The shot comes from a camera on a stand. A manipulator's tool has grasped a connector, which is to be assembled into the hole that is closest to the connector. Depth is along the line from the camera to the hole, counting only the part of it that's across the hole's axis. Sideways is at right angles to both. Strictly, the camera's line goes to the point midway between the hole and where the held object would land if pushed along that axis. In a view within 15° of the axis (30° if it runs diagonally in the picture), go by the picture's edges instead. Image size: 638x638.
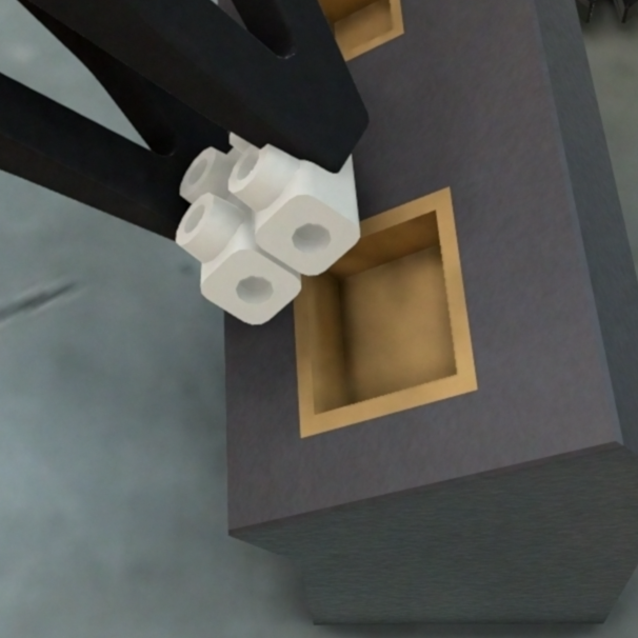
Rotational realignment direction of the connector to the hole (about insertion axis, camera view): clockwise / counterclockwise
clockwise

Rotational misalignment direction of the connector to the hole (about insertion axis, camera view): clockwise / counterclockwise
counterclockwise

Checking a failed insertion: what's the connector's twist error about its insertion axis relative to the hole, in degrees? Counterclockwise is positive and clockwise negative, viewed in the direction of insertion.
14°

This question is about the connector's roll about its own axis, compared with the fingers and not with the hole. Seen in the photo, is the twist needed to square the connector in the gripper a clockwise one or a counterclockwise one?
It's a clockwise twist.

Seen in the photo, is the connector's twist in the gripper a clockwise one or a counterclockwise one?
It's a counterclockwise twist.

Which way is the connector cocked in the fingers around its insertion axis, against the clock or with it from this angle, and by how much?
Against the clock, 15°

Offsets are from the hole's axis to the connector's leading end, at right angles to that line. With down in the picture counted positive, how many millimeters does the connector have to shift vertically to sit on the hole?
5 mm

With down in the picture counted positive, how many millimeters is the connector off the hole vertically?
-5 mm

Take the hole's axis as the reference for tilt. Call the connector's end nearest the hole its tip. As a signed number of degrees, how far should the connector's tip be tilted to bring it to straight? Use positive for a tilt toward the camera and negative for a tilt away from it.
-21°

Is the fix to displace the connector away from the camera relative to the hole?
No

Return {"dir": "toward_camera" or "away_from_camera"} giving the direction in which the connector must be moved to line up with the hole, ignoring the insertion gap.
{"dir": "toward_camera"}
